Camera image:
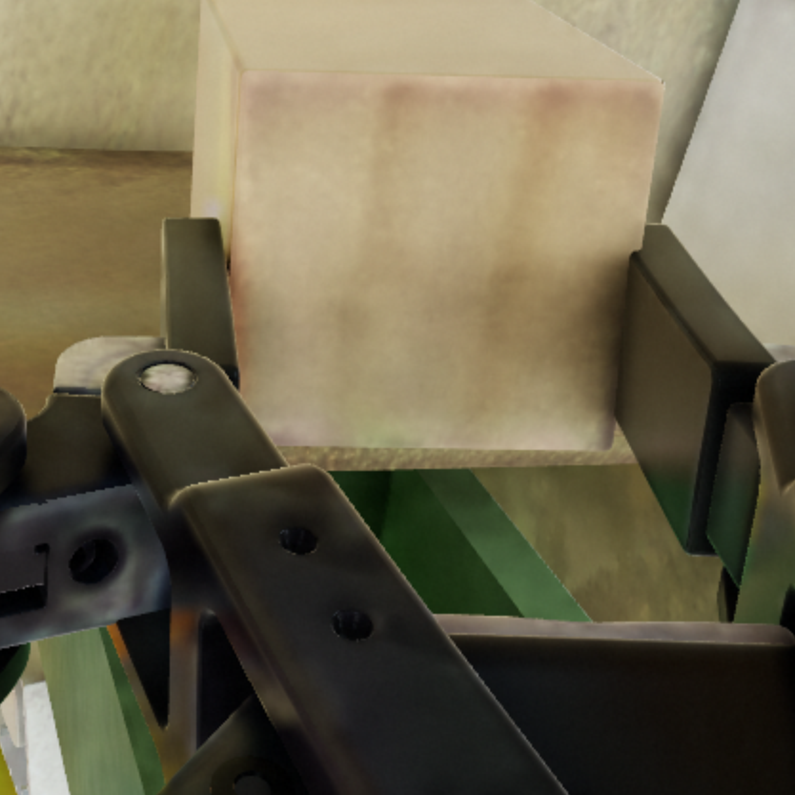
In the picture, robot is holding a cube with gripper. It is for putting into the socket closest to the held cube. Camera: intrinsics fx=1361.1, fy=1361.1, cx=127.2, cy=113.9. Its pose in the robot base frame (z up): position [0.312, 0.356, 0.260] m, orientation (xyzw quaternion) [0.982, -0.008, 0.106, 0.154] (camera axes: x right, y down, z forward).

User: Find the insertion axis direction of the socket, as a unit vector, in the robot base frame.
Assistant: [-0.07, -1.00, 0.00]
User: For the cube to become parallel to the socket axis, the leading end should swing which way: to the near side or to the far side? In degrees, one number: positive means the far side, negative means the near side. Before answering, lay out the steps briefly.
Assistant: If it were straight, the cube would be seen about 65° from end-on
It's seen about 65° from end-on
Its back end leans 65 - 65 = 0°
So: 0
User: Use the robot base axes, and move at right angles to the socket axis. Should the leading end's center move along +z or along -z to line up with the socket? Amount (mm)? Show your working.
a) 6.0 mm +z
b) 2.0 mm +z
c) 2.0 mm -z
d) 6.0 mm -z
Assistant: Move right ≈ -4.7 mm, along [0.90, -0.07, 0.42]
Move to the far side ≈ 4.4 mm, along [0.42, -0.03, -0.91]
z: -4.7 × 0.42 + 4.4 × -0.91 = -6.0 mm
So: d
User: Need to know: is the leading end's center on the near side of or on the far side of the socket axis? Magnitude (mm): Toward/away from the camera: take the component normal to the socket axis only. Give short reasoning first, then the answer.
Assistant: Leading end at (373, 355), socket at (311, 541)
Gap along the axis ≈ 33.5 mm
Pushed straight in, it lands at (340, 564)
Its miss has a component of 17.2 px to the near side
Scale that way ≈ 3.91 px/mm
Offset = 17.2 / 3.91 = 4.4 mm
So: near side, 4.4 mm
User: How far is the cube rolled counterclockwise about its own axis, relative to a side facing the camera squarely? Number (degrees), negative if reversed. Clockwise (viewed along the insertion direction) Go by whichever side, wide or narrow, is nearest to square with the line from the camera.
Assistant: 14
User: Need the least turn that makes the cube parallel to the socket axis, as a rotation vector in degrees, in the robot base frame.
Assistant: [2, 0, -3]
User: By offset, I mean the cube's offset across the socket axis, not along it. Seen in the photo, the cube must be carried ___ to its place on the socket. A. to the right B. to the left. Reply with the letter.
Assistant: B
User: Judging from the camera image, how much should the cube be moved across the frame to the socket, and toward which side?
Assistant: 4.7 mm toward the left
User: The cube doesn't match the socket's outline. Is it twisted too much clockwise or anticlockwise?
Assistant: clockwise
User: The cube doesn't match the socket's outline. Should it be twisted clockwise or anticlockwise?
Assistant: anticlockwise
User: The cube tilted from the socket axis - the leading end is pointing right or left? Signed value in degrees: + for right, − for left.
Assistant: 3
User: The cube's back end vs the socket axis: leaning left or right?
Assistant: left
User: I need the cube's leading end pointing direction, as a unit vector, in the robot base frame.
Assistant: [-0.02, -1.00, 0.03]
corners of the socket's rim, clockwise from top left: (115, 451), (396, 442), (548, 650), (196, 674)
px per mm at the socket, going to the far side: 3.8
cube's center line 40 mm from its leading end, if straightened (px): (416, 75)
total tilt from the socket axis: 3°
